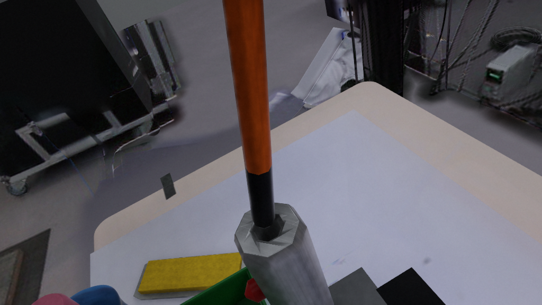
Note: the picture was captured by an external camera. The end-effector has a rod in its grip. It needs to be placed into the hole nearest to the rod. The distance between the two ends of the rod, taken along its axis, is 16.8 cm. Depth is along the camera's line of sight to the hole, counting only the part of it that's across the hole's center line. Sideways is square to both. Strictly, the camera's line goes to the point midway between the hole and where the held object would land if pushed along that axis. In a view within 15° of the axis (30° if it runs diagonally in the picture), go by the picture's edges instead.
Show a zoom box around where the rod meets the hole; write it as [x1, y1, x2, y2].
[180, 150, 290, 260]
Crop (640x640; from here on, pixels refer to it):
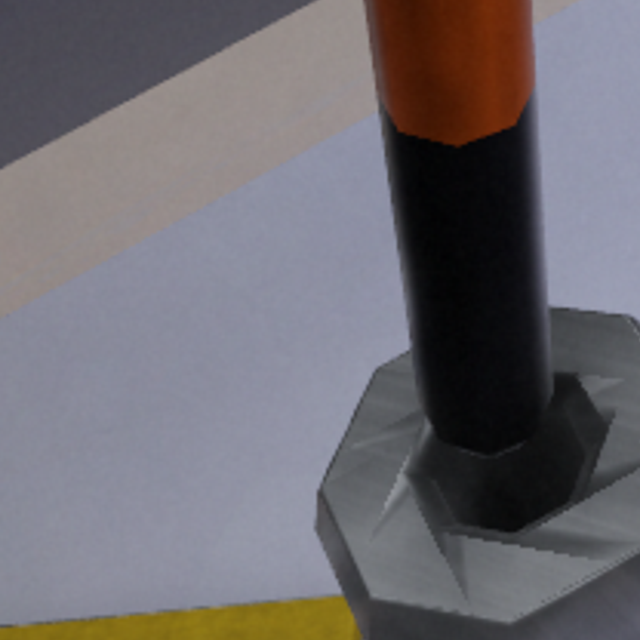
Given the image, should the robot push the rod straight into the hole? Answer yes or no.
No. Tilt the rod's top 12° to the left and 6° away from the viewer, pivoting on its leading end. Then push it straight in.
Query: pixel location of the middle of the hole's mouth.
(504, 449)
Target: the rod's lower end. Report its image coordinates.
(488, 427)
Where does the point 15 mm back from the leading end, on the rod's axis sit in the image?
(472, 259)
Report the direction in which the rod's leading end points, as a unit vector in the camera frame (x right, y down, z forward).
[0.04, 0.72, 0.69]
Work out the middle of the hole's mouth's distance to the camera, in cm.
11.6 cm
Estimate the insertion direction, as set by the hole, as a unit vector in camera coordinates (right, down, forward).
[0.27, 0.72, 0.64]
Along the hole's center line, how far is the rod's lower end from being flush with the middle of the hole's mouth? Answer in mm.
2 mm
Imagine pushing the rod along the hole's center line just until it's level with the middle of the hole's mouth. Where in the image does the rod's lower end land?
(500, 451)
